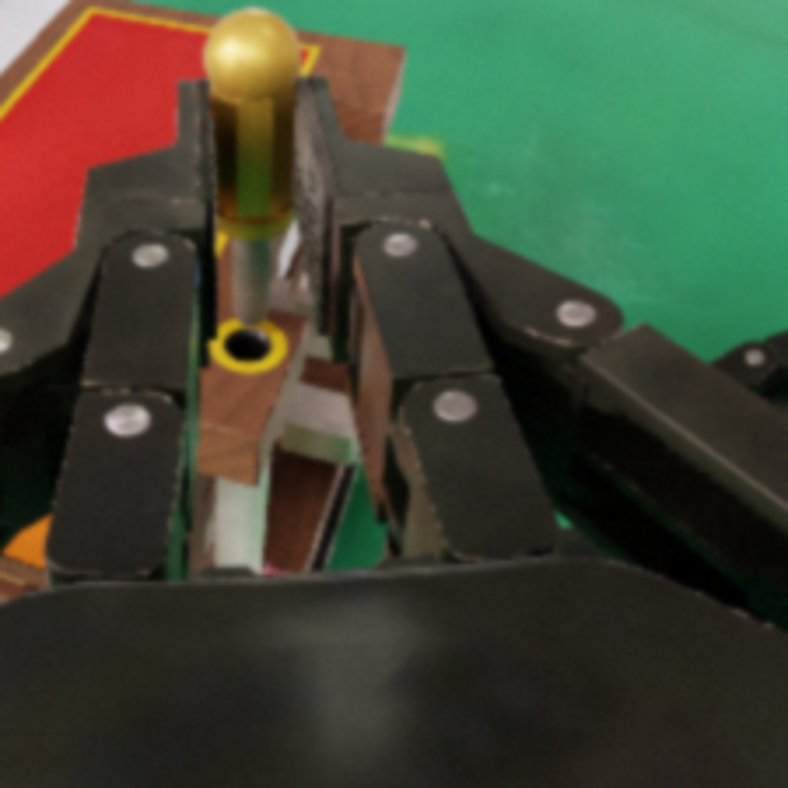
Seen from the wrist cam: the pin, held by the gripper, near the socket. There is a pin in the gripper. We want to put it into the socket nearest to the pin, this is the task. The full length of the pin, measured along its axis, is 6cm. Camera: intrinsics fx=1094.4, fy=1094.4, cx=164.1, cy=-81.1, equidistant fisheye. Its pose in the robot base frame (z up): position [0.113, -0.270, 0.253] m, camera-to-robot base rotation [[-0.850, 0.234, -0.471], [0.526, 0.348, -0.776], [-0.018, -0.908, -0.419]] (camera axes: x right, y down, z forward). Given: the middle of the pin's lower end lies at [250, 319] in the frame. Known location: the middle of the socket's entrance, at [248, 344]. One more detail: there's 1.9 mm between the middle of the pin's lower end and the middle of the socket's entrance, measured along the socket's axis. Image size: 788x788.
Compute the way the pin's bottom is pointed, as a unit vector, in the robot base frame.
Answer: [-0.01, 0.02, -1.00]

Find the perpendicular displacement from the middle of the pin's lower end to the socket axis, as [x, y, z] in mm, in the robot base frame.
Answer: [2.7, 3.2, 0.0]

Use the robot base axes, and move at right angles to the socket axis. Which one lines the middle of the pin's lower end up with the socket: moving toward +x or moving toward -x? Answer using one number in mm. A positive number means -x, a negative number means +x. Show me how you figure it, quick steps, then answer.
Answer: Move to the right ≈ -0.3 mm, along [-0.80, 0.60, 0.00]
Move away from the viewer ≈ -4.2 mm, along [-0.60, -0.80, 0.00]
x: -0.3 × -0.8 + -4.2 × -0.6 = 2.8 mm
Answer: -2.8

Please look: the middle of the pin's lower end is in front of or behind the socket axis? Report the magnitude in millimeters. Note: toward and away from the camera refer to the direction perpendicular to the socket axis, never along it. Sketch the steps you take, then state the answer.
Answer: Bottom at [250, 319], socket at [248, 344]
Gap along the axis ≈ 1.9 mm
Pushed straight in, it lands at [250, 327]
Its miss has a component of 17.5 px away from the viewer
Scale that way ≈ 4.18 px/mm
Offset = 17.5 / 4.18 = 4.2 mm
Answer: behind, 4.2 mm

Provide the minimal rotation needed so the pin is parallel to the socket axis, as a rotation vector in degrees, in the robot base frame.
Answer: [-1, -1, 0]
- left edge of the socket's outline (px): [226, 343]
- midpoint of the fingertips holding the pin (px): [251, 129]
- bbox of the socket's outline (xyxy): [226, 329, 269, 360]
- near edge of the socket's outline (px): [247, 360]
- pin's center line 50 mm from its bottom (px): [252, 74]
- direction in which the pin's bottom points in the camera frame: [0.04, 0.91, 0.41]
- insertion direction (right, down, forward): [0.02, 0.91, 0.42]
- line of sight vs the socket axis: 43°
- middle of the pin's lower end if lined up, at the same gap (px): [248, 337]
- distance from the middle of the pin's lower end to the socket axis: 4.2 mm
